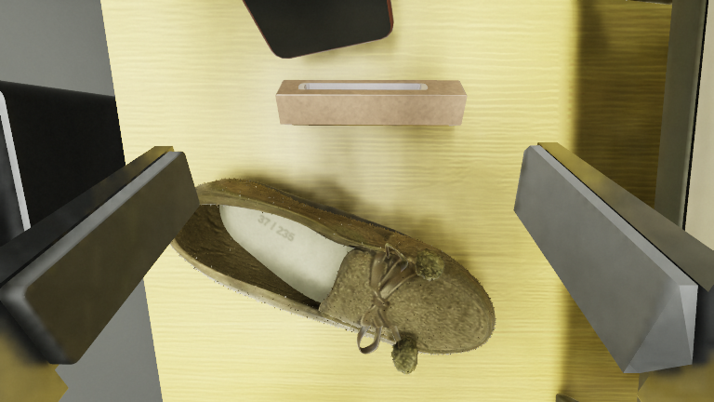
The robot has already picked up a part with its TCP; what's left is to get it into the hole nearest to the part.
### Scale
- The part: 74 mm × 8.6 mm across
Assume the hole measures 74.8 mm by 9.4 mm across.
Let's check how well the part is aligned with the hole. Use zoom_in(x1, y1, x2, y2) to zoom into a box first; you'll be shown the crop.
zoom_in(170, 0, 490, 320)
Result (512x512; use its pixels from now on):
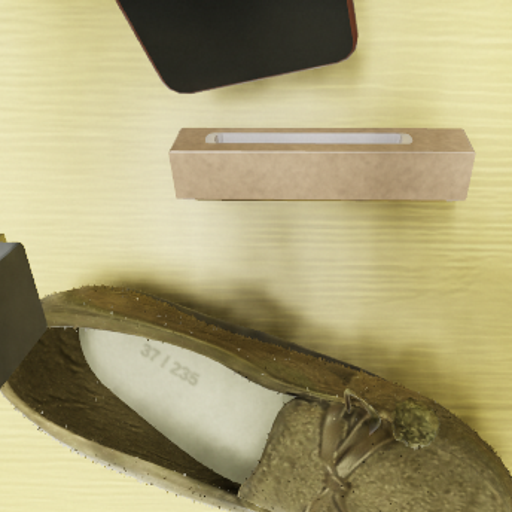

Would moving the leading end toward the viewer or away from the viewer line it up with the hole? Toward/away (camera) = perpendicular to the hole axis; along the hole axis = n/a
toward

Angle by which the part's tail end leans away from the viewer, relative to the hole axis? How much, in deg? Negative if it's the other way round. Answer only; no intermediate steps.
-25.0

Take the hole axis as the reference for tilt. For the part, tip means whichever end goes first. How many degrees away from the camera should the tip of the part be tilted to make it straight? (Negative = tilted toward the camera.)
-25.0°

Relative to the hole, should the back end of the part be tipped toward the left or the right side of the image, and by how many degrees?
Toward the right side, 13.0 degrees

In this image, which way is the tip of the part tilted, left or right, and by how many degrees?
Right, 13.0 degrees

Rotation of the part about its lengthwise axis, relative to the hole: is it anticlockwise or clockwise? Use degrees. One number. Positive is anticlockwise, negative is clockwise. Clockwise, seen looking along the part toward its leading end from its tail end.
+0.2
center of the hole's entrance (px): x=308, y=138
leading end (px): x=262, y=73
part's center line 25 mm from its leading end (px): x=241, y=14
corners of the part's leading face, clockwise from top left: x=181, y=83, x=349, y=47, x=350, y=63, x=180, y=98
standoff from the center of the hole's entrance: 2.4 cm
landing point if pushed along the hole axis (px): x=265, y=136
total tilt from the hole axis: 28.0°
